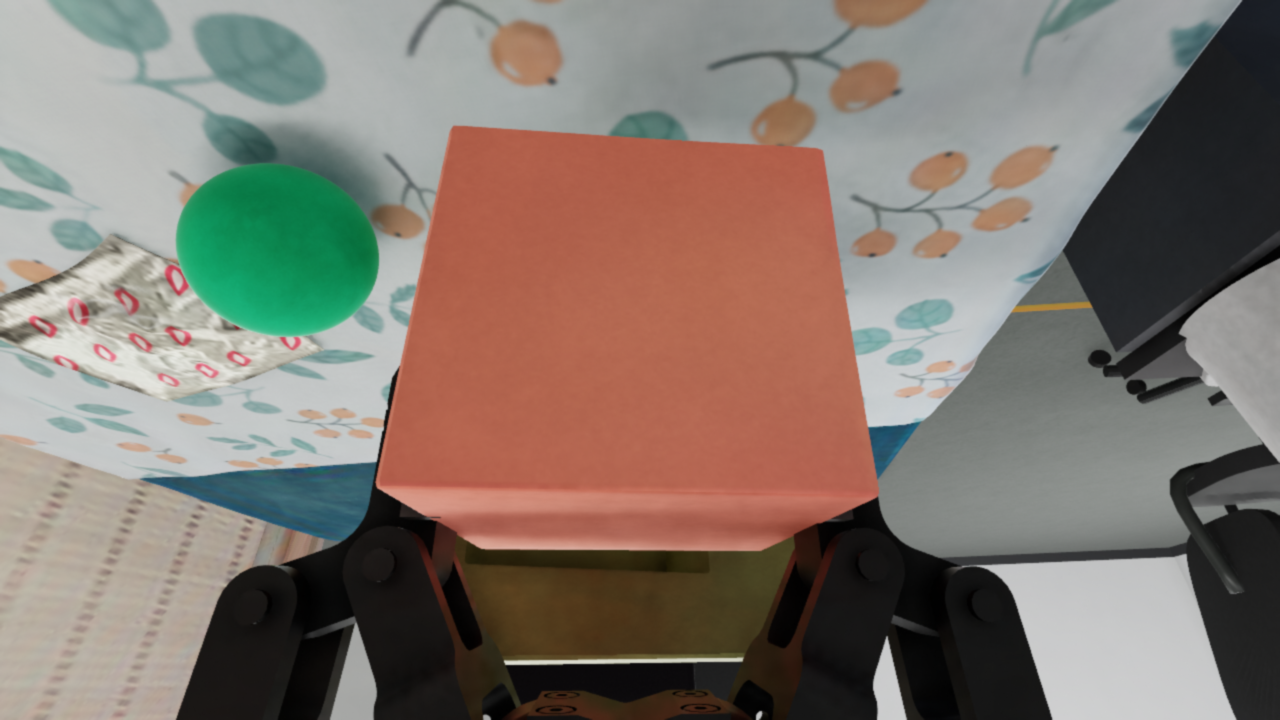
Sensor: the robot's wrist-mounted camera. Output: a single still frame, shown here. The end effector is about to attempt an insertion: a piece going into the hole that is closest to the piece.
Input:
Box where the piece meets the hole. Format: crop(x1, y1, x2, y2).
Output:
crop(390, 0, 1070, 680)
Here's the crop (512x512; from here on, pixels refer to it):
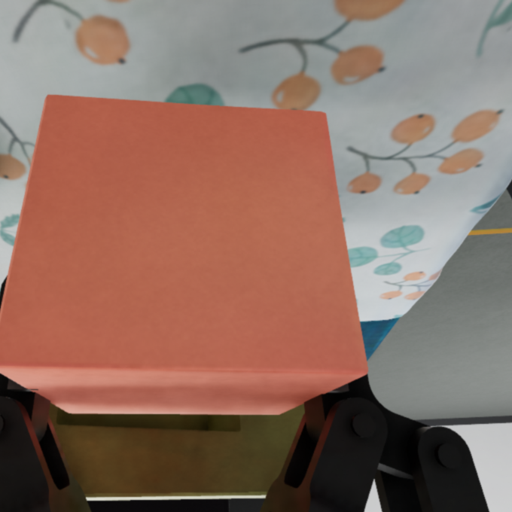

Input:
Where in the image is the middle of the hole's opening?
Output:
[156, 342]

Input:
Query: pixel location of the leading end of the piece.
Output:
[176, 317]

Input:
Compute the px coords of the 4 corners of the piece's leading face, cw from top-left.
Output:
[88, 234], [264, 240], [280, 415], [67, 413]

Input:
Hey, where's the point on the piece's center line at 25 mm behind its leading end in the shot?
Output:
[181, 291]

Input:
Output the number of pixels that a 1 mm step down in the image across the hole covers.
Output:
2.3

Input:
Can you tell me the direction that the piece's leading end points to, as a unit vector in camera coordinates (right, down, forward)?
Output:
[-0.08, 0.43, 0.90]

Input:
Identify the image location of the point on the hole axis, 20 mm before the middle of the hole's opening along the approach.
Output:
[171, 324]

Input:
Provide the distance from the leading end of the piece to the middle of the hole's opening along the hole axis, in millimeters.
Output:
27

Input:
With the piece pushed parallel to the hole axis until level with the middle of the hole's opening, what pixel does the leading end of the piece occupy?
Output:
[156, 342]

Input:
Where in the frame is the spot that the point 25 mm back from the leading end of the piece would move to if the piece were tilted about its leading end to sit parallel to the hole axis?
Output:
[202, 287]

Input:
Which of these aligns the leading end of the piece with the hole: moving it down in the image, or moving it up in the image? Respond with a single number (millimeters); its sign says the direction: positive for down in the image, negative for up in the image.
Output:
0

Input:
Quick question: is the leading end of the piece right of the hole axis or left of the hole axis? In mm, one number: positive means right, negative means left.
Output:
0

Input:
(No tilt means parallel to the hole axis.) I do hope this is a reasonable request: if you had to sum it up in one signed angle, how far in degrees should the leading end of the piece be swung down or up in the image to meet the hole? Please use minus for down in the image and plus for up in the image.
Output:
-5.0°

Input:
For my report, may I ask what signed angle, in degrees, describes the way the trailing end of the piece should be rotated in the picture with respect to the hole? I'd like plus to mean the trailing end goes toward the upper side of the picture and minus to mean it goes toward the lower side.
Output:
+5.0°

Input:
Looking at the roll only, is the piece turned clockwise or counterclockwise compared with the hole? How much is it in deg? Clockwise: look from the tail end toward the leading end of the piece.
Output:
0.0 deg

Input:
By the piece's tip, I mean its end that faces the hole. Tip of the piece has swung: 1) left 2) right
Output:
2

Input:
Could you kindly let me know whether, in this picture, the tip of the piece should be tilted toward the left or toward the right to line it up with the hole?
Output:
The tip should be tilted toward the left.

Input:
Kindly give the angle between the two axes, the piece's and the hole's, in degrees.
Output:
16.6
